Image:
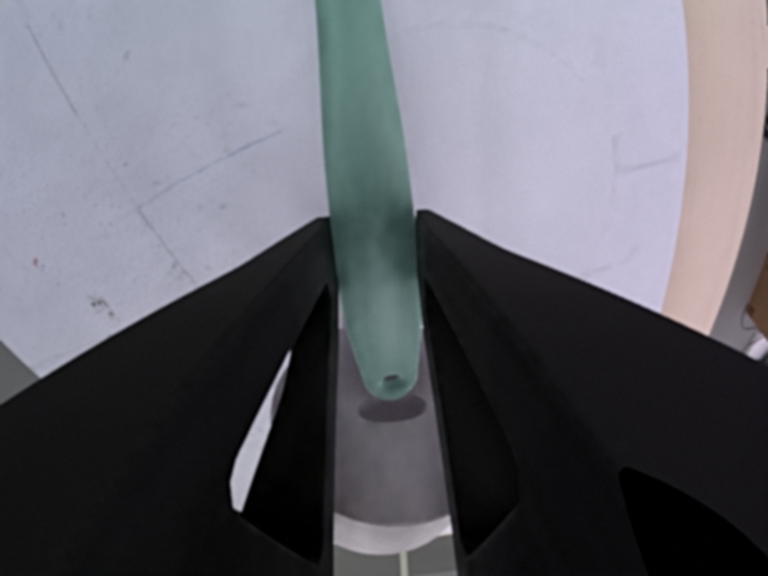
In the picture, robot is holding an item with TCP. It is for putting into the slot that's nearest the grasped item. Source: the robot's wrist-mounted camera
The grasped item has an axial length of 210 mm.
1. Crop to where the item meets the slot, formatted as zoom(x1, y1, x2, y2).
zoom(230, 130, 580, 480)
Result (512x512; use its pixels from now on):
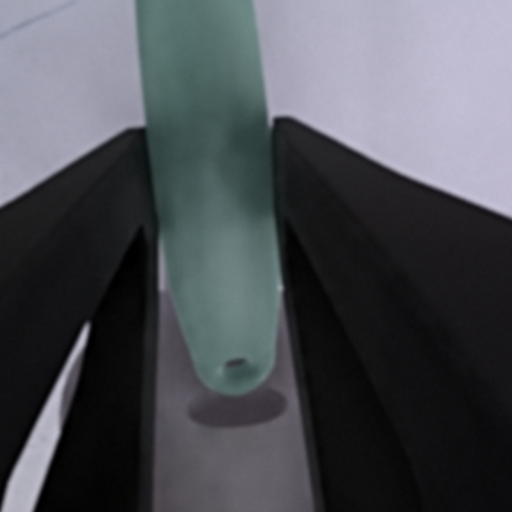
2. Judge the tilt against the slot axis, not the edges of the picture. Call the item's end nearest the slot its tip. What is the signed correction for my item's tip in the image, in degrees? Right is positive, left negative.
-12°
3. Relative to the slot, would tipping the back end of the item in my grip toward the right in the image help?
Yes
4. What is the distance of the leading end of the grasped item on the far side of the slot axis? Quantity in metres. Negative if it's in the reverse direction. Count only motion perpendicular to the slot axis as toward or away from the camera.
0.0021
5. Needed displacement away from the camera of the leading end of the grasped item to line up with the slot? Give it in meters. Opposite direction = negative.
-0.0021
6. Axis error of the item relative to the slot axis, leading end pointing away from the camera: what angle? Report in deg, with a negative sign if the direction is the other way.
-7
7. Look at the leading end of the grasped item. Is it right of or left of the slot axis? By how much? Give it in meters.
0.0006 m left
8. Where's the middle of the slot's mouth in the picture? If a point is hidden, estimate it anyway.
x=237, y=406
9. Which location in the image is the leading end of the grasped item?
x=238, y=391
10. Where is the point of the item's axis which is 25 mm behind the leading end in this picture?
x=226, y=289
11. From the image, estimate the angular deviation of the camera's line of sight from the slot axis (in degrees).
32
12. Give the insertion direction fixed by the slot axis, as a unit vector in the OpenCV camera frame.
[-0.10, 0.75, 0.65]
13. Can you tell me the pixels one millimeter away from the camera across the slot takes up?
4.3
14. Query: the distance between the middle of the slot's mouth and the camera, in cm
11.1 cm
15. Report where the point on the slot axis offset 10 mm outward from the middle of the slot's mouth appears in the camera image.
x=244, y=378
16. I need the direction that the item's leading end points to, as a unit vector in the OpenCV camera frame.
[0.09, 0.85, 0.52]
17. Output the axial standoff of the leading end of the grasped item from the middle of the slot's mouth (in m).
0.0023
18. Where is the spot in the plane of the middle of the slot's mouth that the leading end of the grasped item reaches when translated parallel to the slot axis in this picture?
x=237, y=397
